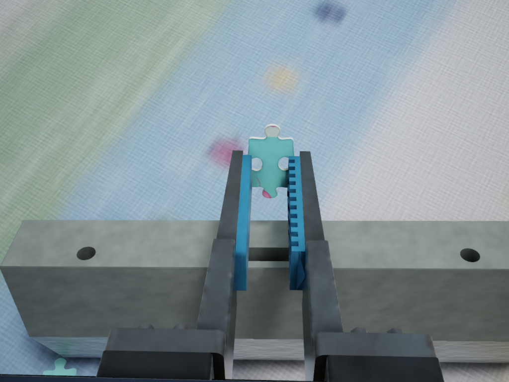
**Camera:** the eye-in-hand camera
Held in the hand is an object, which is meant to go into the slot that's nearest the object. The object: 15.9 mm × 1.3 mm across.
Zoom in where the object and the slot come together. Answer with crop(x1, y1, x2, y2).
crop(170, 100, 380, 310)
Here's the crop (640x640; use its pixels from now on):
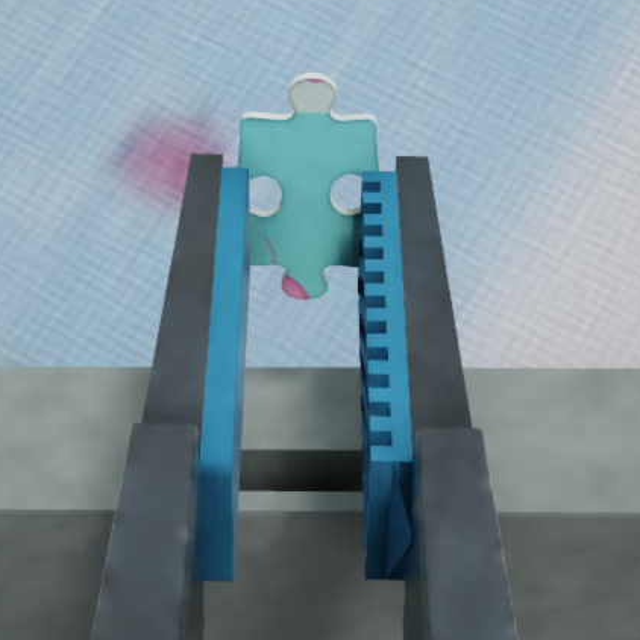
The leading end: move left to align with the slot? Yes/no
No
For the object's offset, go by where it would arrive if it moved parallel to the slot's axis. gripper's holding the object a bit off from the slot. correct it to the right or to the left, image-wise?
to the right
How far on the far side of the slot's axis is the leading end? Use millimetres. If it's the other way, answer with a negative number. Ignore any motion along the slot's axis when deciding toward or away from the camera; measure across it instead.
10.6
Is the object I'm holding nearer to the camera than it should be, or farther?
It's farther than it should be.
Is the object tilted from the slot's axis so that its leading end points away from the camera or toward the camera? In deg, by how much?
5° toward
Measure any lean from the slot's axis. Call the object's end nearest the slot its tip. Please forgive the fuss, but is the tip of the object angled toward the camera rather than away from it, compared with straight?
Yes
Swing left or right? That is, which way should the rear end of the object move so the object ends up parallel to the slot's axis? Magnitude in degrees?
1° left
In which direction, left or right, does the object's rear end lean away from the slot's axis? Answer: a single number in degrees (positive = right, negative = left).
1
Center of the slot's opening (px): (322, 470)
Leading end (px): (304, 296)
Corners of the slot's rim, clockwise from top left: (233, 449), (412, 450), (414, 491), (231, 490)
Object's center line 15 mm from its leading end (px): (306, 187)
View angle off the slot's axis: 45°
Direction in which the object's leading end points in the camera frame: [0.00, 0.83, 0.56]
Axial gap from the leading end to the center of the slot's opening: 18.2 mm
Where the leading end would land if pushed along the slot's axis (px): (305, 409)
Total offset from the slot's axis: 10.8 mm
